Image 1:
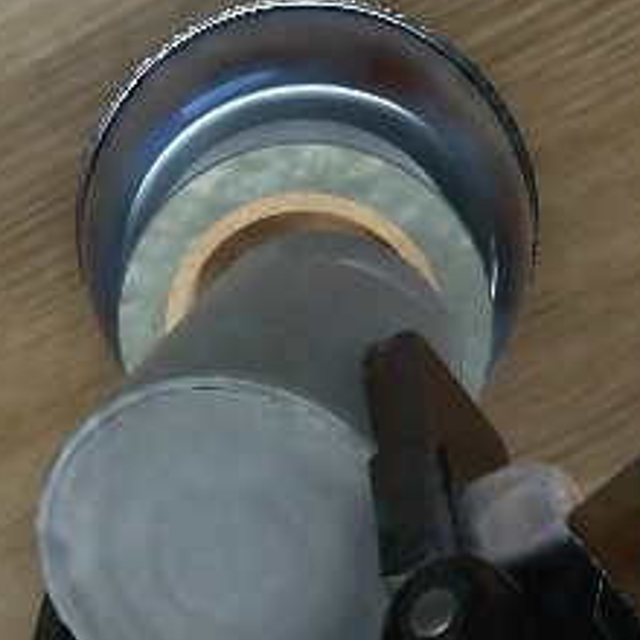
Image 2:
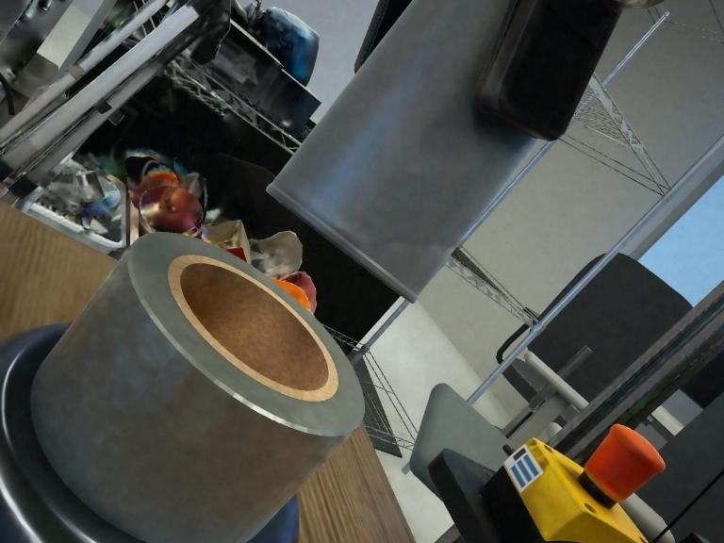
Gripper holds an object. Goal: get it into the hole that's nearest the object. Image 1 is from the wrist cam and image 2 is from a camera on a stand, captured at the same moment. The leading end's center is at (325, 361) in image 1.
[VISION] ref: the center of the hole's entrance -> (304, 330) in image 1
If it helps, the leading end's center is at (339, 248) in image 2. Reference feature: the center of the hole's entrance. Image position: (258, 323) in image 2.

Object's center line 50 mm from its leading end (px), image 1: (253, 506)
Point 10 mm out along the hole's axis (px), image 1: (304, 345)
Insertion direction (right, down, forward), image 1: [0.04, -0.24, 0.97]
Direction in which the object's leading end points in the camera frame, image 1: [0.22, -0.28, 0.93]
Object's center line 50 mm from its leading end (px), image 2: (472, 76)
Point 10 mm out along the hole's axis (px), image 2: (284, 294)
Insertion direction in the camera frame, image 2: [-0.65, 0.74, 0.20]
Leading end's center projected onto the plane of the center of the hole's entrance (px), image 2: (265, 335)
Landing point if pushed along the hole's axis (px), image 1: (322, 314)
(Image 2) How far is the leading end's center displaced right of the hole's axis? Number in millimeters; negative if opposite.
3
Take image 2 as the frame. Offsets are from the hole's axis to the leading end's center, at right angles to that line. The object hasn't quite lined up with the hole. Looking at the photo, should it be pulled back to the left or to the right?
It should be pulled back to the left.
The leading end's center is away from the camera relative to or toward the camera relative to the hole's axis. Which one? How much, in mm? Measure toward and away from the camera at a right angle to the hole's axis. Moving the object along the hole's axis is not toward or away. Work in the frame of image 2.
Toward, 3 mm
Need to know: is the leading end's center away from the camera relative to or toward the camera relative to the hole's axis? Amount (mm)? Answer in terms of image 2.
Toward, 3 mm
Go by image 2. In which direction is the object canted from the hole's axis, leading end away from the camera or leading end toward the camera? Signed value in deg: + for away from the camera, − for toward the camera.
-11
